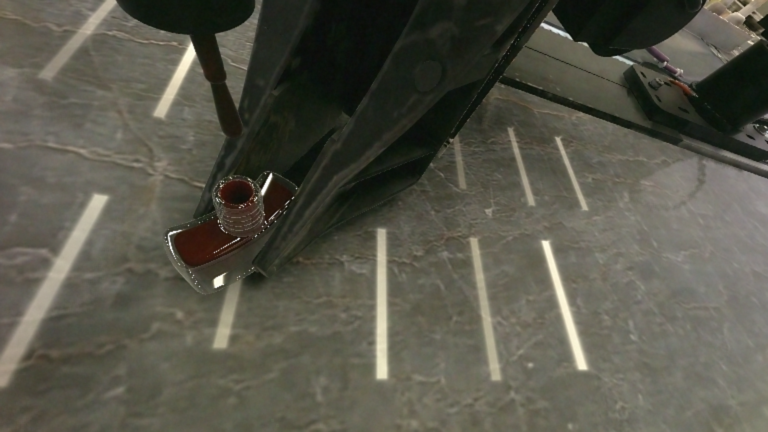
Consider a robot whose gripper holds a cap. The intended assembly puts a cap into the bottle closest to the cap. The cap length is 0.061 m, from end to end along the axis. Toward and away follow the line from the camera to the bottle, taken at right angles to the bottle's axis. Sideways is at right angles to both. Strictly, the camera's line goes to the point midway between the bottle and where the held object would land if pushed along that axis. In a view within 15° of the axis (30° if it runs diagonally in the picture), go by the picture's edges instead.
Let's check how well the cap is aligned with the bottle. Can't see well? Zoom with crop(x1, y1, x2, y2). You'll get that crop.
crop(130, 0, 390, 260)
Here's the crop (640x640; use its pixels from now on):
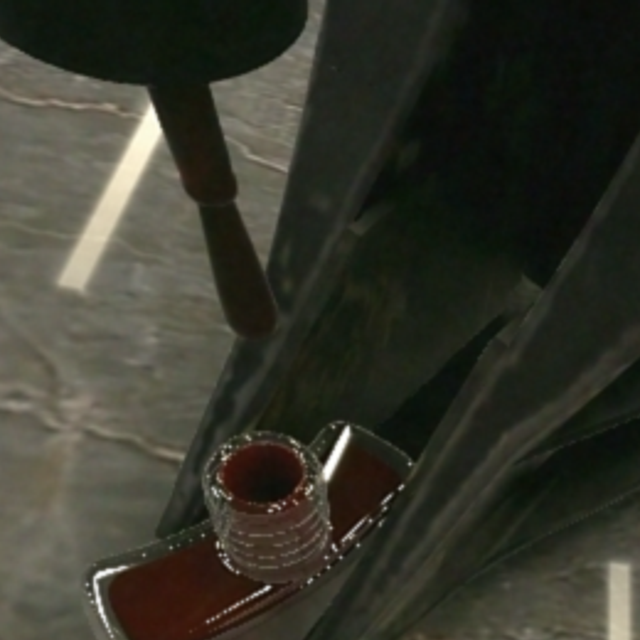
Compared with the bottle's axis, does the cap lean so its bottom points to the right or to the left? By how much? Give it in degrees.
5.4° right
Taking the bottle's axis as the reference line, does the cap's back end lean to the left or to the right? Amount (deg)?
5.4° left
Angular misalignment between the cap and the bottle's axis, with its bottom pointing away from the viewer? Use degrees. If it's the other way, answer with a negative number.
1.2
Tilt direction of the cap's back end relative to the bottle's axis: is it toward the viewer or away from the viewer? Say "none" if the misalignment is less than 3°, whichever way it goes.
none
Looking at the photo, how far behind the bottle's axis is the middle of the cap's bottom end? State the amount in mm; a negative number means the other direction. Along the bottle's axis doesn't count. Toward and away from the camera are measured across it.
0.6
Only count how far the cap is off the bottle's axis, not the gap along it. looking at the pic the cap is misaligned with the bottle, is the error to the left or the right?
to the right
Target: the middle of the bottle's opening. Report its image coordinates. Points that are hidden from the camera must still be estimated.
[263, 472]
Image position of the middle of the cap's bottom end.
[255, 327]
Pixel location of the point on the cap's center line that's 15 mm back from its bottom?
[202, 164]
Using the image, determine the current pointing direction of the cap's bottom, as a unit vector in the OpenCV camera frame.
[-0.24, 0.42, 0.87]
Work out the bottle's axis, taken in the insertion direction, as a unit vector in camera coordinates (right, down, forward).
[-0.31, 0.46, 0.83]
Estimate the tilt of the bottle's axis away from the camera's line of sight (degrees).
32.1
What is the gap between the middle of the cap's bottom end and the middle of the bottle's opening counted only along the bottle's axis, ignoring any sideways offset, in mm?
21.0
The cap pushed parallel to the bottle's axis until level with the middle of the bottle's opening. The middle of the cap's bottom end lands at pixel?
[279, 466]
